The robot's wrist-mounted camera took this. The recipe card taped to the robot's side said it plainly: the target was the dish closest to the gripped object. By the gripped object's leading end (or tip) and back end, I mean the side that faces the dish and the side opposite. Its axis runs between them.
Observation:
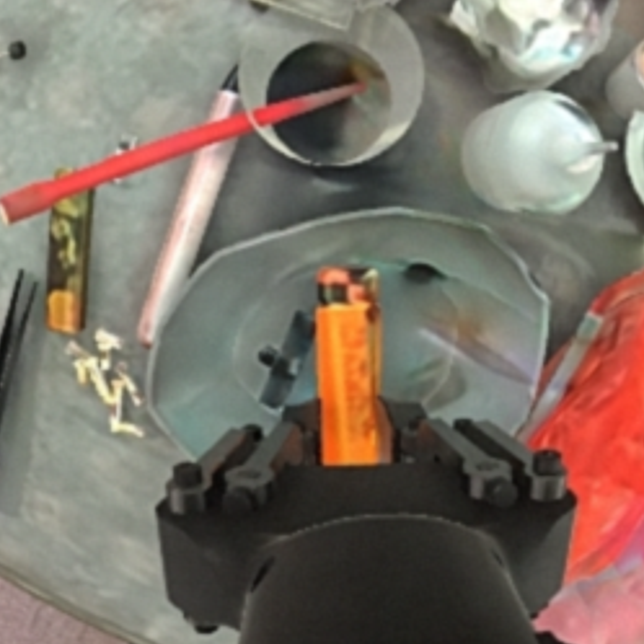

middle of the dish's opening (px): (349, 371)
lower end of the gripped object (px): (348, 368)
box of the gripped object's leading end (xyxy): [316, 265, 378, 459]
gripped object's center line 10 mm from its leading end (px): (349, 376)
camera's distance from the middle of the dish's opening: 23.1 cm
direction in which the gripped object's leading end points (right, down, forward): [0.03, -0.15, 0.99]
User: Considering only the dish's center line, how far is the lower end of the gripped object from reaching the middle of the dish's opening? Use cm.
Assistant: Unclear from this far: roughly 0.00 to 0.60 cm. A closer look would help.
